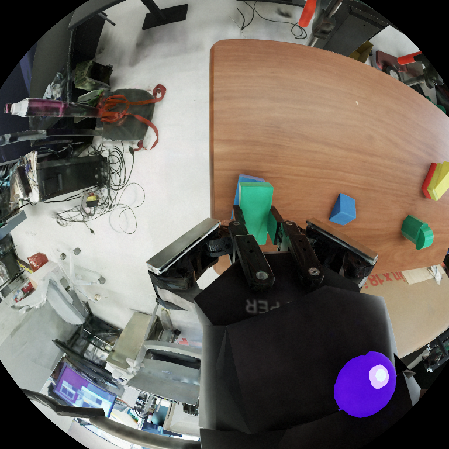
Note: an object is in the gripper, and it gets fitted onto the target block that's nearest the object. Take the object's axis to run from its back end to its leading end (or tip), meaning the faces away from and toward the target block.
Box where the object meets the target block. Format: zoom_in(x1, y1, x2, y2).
zoom_in(200, 160, 300, 260)
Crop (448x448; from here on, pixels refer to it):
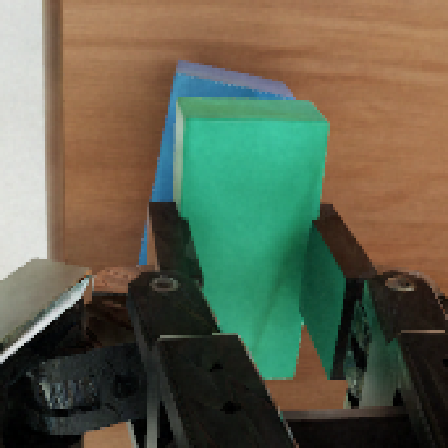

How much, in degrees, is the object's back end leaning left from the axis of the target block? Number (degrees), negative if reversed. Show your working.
Leading end at [234, 229]
10 mm back along its center line: [241, 250]
If it were straight, that would be at [235, 244]
The difference has a component of 5.4 px right
At about 4.82 px/mm, that's 5.4 / 4.82 = 1.1 mm
Its back end leans asin(1.1 / 10) = 6° that way, so its leading end points left
So: -6

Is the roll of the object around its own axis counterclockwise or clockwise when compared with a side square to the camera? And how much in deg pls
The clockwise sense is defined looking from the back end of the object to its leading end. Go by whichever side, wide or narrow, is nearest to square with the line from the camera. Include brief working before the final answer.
Across its leading end, its midline runs from [170, 229] to [296, 229]
Square to the camera, that would run from [174, 251] to [294, 207]
So it's rolled about 22° clockwise
So: clockwise, 22°

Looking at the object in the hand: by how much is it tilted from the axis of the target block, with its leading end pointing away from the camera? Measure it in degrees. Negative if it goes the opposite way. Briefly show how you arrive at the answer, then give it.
Leading end at [234, 229]
10 mm back along its center line: [241, 250]
If it were straight, that would be at [235, 244]
The difference has a component of 7.4 px away from the camera
At about 4.57 px/mm, that's 7.4 / 4.57 = 1.6 mm
Its back end leans asin(1.6 / 10) = 9° that way, so its leading end points toward the camera
So: -9

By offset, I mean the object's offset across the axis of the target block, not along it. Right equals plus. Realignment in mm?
-4.9 mm

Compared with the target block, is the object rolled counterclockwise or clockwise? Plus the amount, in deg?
counterclockwise, 9°

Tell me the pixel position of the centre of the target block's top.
[210, 205]

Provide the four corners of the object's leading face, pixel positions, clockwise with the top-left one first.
[175, 95], [310, 99], [281, 342], [164, 344]

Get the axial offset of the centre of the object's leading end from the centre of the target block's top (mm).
18.9 mm

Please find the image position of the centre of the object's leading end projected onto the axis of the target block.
[211, 229]

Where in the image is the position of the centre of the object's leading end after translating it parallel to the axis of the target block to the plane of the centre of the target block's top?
[231, 205]
